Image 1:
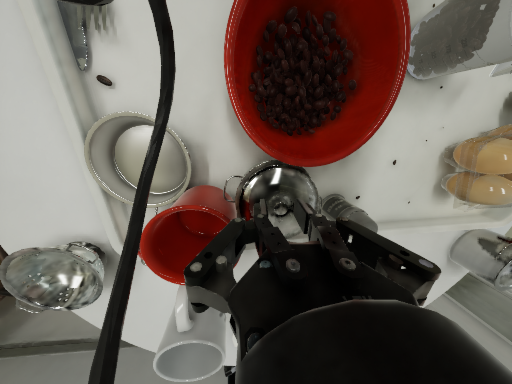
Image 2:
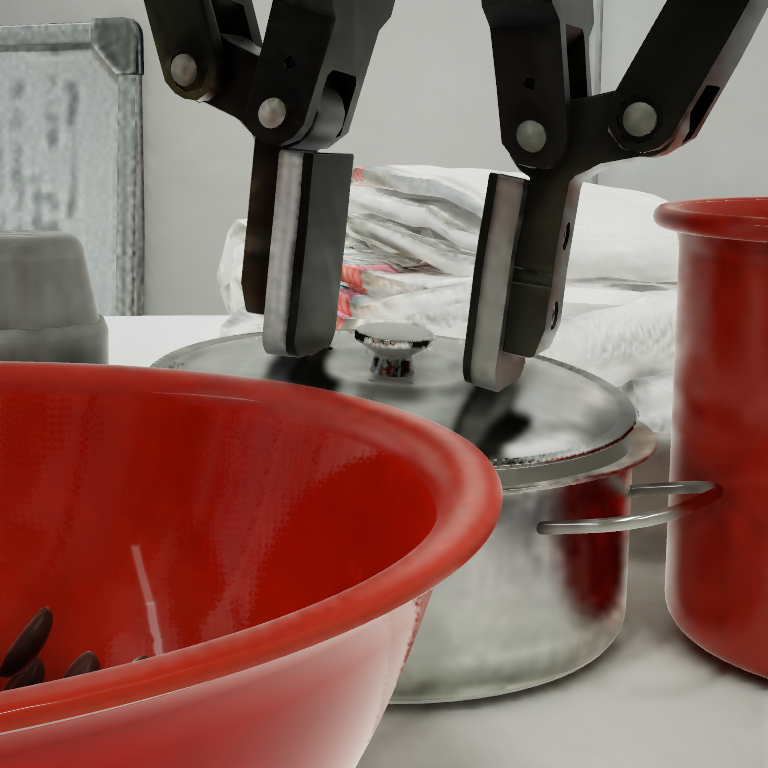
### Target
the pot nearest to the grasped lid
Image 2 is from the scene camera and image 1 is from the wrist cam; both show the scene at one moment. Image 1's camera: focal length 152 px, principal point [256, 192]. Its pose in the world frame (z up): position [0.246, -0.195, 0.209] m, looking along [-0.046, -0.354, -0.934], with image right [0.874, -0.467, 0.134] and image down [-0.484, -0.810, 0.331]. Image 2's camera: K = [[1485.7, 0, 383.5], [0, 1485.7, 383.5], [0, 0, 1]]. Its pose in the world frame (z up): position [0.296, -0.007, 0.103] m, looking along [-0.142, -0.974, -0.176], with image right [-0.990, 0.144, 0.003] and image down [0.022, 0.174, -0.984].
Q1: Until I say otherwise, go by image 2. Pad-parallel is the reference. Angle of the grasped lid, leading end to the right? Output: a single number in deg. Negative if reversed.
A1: 0

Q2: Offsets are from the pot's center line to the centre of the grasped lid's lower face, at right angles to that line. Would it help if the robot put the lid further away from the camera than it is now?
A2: No

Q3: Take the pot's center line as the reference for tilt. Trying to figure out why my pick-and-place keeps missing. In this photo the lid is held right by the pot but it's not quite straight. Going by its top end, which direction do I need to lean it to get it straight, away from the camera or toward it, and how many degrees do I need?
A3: Away from the camera, 5°

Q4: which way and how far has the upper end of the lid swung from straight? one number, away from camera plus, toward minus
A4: -5°

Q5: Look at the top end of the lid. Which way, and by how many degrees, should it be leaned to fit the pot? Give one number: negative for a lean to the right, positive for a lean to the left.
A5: +4°

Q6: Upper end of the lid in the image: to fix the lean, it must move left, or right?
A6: left
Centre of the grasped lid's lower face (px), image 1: [279, 204]
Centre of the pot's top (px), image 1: [276, 200]
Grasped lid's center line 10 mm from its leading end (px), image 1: [280, 208]
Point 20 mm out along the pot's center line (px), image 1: [281, 208]
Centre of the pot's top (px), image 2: [394, 431]
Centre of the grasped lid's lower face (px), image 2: [390, 391]
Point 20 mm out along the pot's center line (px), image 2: [394, 326]
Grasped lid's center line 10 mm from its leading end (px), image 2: [394, 340]
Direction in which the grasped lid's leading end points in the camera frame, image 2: [-0.07, 0.96, 0.27]
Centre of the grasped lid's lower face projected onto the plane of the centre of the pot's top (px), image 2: [390, 428]
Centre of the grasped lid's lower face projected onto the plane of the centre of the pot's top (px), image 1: [277, 202]

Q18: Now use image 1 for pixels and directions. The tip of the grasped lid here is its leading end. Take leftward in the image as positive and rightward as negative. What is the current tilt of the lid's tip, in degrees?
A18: -6°
